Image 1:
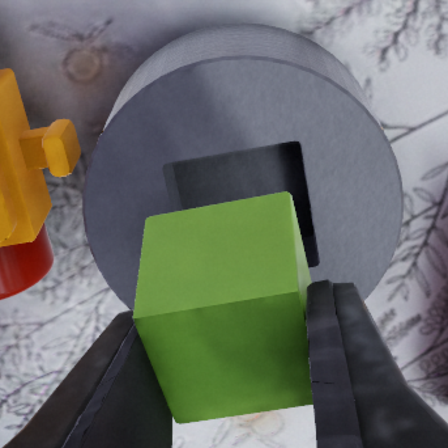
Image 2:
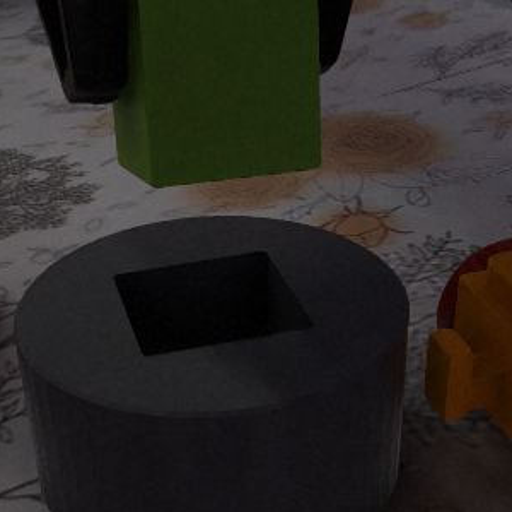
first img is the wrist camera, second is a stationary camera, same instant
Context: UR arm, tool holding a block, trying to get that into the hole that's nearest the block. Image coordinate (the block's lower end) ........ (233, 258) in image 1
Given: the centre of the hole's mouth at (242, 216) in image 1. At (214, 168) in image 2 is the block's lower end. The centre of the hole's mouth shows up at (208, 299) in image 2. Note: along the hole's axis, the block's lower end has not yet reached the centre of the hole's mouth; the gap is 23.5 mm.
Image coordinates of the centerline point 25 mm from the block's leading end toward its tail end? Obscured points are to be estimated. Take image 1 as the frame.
(232, 363)
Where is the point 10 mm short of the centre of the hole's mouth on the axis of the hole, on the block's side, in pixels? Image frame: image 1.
(243, 237)
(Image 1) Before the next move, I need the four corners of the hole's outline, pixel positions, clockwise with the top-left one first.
(161, 164), (300, 139), (320, 265), (189, 287)
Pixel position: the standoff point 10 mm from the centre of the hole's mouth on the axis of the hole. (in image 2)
(205, 244)
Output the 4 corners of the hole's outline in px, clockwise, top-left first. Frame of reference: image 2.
(112, 275), (265, 250), (315, 327), (143, 357)
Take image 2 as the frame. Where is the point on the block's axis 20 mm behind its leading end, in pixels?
(206, 26)
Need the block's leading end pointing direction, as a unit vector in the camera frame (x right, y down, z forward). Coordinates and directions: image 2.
[0.08, 0.93, 0.36]
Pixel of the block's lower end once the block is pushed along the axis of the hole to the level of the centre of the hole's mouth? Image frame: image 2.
(220, 305)
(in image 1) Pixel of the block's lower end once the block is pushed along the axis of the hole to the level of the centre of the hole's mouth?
(233, 206)
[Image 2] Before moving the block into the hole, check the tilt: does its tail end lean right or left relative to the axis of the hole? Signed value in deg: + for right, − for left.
-0.9
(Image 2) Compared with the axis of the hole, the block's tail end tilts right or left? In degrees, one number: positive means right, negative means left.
-0.9
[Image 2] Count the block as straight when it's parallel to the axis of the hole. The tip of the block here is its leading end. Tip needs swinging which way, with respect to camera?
Away from the camera.
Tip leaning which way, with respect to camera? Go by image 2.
Toward the camera.
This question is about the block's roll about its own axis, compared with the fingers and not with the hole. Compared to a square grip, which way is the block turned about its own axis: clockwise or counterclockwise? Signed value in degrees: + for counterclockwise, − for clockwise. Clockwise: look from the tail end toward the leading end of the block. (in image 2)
1.1
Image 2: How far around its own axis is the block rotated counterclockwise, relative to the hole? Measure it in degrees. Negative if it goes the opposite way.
2.2
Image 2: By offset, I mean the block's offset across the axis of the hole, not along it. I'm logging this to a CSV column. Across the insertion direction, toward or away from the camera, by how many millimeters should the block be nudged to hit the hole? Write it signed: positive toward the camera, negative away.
-2.0
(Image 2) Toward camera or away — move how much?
2.0 mm away from the camera.
